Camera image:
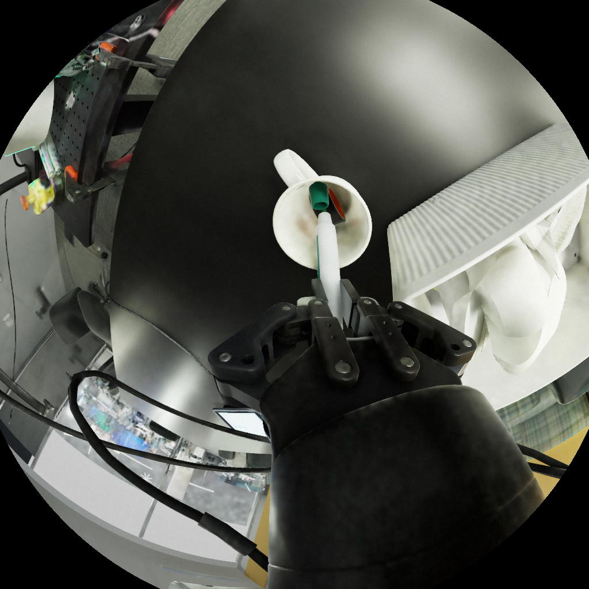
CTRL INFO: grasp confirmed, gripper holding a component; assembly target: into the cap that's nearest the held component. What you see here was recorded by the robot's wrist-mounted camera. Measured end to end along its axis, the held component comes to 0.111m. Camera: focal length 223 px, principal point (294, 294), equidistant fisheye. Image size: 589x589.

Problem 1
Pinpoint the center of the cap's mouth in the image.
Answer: (320, 205)

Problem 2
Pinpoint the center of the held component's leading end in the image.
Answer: (323, 209)

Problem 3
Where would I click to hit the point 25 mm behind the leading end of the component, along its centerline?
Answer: (325, 231)

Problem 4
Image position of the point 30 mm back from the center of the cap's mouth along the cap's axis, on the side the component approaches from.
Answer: (322, 233)

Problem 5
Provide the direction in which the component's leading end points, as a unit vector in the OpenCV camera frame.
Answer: [0.00, -0.95, 0.30]

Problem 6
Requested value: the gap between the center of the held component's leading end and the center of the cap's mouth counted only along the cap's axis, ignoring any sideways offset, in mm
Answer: 6.7

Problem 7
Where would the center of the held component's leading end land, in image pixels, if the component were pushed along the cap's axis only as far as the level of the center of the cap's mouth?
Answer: (323, 203)

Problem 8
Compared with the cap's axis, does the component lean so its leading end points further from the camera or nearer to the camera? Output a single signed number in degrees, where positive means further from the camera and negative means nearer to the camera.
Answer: 7.2

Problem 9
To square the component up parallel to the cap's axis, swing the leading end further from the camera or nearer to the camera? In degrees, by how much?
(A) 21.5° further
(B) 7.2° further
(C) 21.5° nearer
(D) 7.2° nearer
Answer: D

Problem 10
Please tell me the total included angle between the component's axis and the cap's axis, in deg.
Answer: 7.2
